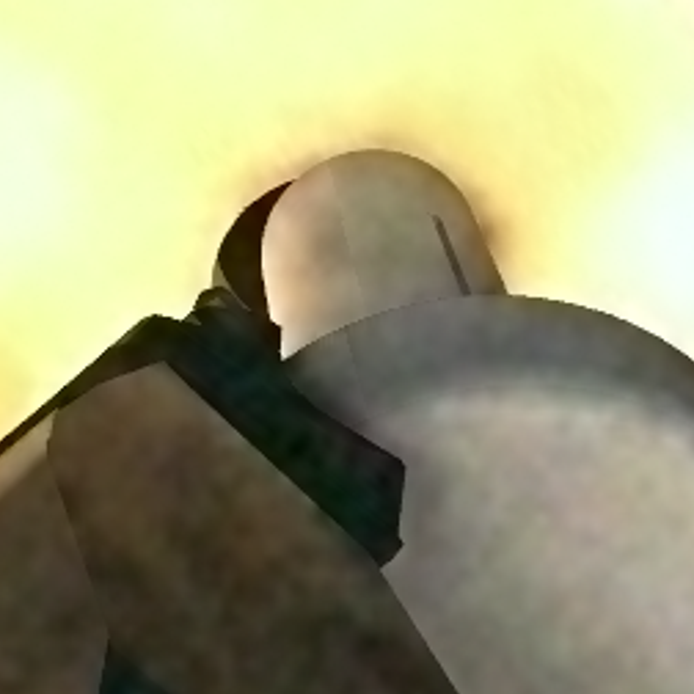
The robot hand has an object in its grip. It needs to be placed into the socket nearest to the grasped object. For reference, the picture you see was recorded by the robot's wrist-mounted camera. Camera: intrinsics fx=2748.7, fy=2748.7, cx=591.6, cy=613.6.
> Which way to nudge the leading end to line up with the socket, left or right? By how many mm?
Left, 2.5 mm

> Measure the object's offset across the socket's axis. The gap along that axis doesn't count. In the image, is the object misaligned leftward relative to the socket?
No

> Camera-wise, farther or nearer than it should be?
Nearer

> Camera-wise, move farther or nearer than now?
Farther

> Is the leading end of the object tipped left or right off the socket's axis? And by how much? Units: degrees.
Left, 4°

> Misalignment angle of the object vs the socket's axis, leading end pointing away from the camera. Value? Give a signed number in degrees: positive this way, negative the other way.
-2

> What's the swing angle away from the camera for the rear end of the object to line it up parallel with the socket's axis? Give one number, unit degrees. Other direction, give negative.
-2
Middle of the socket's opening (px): (336, 292)
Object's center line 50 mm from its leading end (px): (488, 642)
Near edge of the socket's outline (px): (323, 173)
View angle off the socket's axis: 21°
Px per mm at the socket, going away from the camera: 14.4
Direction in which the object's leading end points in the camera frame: [-0.18, -0.49, 0.85]
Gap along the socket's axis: 1.7 mm
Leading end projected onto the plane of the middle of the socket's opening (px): (369, 241)
